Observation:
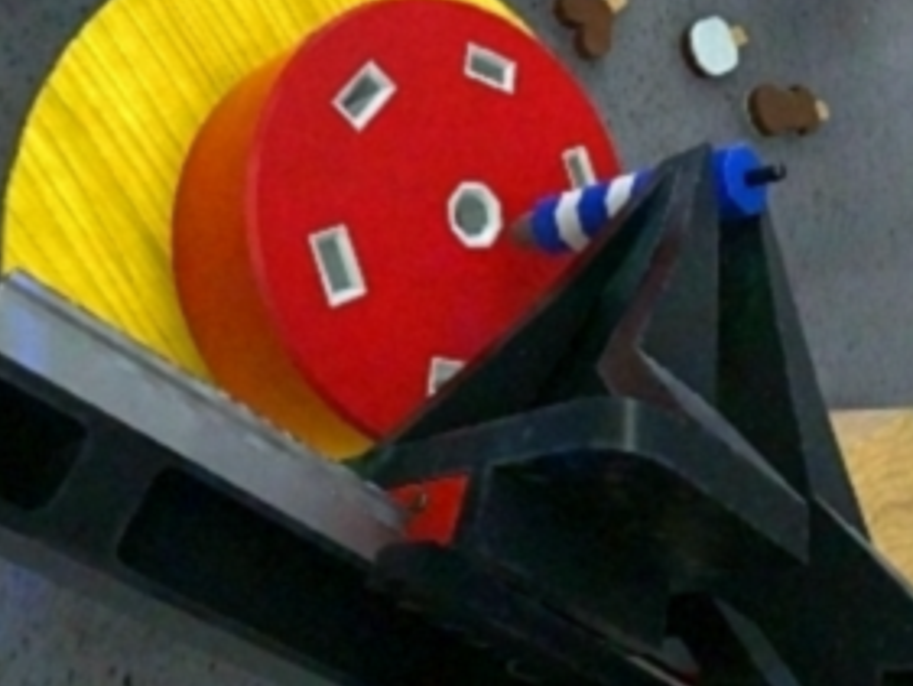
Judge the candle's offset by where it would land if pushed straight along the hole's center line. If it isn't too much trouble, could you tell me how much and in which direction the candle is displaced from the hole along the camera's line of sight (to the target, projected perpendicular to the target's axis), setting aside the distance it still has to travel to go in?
3 mm away from the camera
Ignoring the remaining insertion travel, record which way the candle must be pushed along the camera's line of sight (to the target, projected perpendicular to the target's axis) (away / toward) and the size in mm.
Toward, 3 mm
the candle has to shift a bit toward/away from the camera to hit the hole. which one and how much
toward, 3 mm
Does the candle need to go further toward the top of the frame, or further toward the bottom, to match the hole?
Further toward the top
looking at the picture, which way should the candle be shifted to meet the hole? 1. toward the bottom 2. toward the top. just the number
2
